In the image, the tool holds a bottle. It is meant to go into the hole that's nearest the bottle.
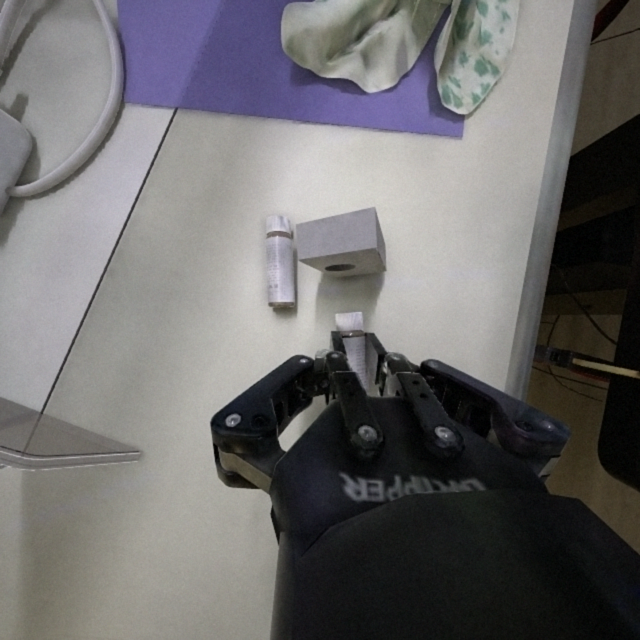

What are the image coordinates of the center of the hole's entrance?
(340, 267)
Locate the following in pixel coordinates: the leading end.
(348, 313)
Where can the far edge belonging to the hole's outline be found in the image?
(340, 271)
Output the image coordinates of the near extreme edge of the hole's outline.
(339, 264)
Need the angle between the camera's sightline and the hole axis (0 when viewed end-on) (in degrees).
78.1 degrees
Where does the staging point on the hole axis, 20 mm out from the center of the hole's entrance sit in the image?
(341, 294)
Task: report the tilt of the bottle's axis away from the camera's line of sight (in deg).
88.4 degrees
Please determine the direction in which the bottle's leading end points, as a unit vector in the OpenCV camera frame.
[-0.07, -1.00, 0.01]
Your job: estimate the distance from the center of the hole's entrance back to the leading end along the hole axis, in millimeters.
34.8 mm
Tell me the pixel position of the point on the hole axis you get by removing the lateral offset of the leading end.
(342, 313)
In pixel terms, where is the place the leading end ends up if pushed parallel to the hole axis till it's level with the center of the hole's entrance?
(346, 269)
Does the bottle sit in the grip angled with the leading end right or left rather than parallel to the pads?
left
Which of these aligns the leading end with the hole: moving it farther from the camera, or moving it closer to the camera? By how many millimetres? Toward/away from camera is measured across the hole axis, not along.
Hard to tell from this view: somewhere between 9.0 mm closer and 6.0 mm farther. A closer look or another angle would help.
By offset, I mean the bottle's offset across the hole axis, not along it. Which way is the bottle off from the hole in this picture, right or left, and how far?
Right, 4.8 mm
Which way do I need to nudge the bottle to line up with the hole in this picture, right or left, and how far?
Left, 4.8 mm
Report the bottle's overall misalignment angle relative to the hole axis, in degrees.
1.8 degrees
